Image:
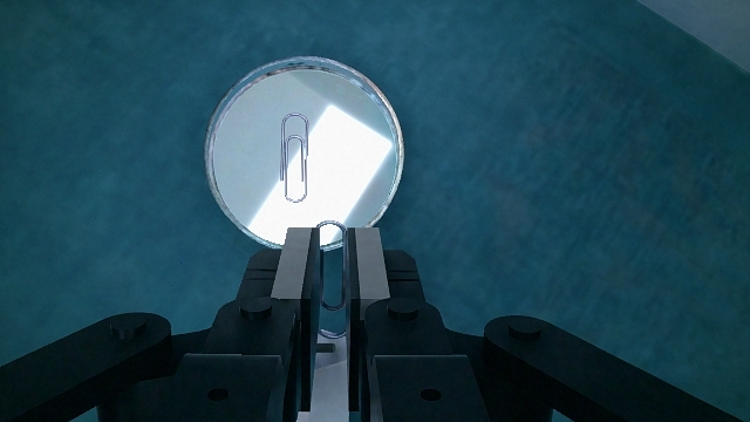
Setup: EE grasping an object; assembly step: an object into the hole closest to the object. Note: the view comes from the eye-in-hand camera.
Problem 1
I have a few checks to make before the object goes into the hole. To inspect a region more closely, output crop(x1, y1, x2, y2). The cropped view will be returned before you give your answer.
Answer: crop(240, 190, 450, 400)
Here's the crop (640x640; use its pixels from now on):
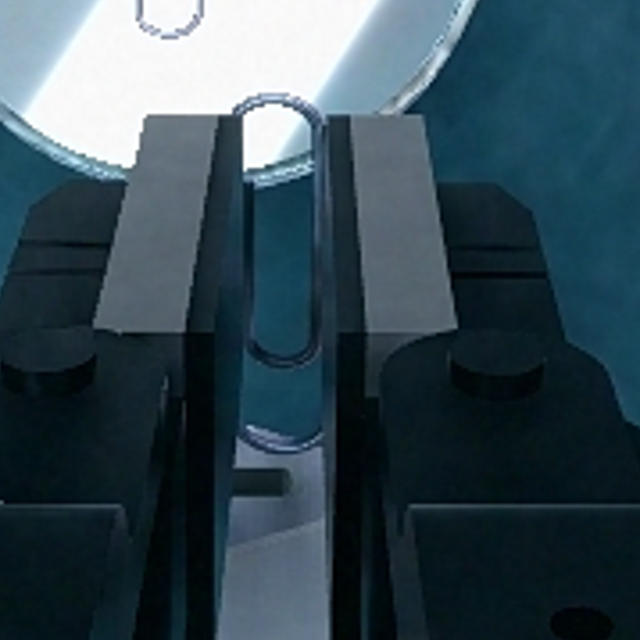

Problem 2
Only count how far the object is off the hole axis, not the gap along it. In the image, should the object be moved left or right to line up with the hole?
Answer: Left

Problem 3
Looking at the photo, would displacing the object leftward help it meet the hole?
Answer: Yes

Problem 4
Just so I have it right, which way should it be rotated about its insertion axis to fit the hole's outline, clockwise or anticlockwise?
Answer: Anticlockwise

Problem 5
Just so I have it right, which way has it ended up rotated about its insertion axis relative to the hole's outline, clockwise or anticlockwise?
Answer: Clockwise

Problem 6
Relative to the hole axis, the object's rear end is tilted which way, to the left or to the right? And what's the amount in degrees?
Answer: 0°

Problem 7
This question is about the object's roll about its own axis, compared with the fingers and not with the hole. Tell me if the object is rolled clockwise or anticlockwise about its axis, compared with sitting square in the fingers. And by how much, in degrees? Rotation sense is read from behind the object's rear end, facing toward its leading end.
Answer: clockwise, 6°
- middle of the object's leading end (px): (280, 453)
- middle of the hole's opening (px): (213, 481)
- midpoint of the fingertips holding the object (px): (281, 284)
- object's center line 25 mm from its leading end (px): (282, 139)
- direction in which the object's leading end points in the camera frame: [-0.02, 0.94, 0.34]
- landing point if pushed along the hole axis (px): (280, 469)
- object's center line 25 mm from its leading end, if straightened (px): (283, 138)
